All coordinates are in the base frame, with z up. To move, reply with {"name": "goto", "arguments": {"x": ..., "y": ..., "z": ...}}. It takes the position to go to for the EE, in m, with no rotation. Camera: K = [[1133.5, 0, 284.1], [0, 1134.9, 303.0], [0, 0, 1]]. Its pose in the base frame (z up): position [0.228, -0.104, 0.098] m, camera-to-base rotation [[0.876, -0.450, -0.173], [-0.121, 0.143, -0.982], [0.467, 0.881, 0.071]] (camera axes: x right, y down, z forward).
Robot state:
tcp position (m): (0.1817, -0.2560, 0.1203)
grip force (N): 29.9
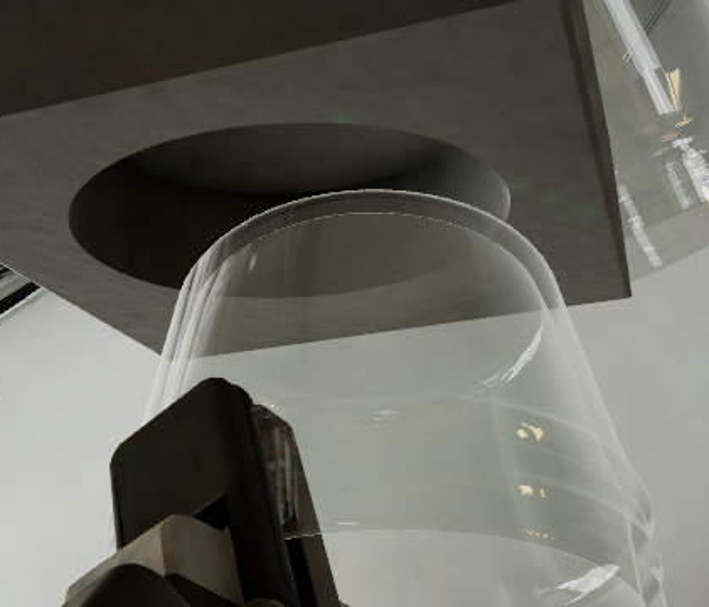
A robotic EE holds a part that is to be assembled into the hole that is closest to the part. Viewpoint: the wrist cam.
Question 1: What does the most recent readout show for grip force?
29.9 N
